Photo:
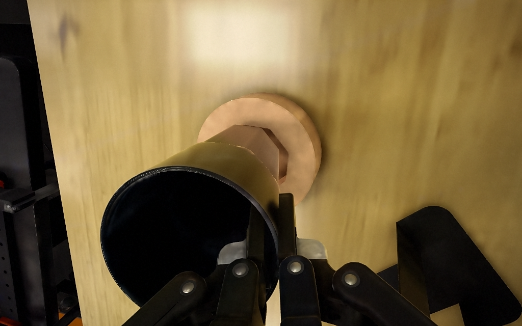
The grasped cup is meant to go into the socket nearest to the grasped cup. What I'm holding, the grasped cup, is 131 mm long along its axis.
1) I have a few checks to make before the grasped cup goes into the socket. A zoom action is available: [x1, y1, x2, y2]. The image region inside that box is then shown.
[50, 0, 370, 320]
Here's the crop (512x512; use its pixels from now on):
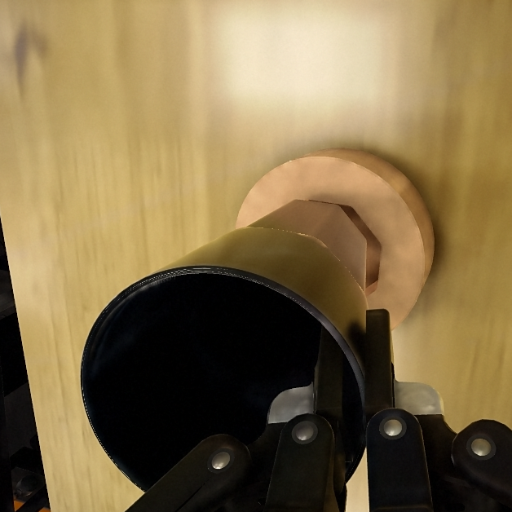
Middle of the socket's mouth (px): (324, 257)
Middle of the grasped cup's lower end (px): (312, 252)
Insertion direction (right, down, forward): [0.30, -0.31, 0.90]
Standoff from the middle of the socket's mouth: 9.2 mm
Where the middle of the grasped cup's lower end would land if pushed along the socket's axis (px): (318, 246)

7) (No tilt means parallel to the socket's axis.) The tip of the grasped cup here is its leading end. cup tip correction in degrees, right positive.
9.5

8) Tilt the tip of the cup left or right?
Right

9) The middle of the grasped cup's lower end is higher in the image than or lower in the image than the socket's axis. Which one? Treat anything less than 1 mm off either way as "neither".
Higher
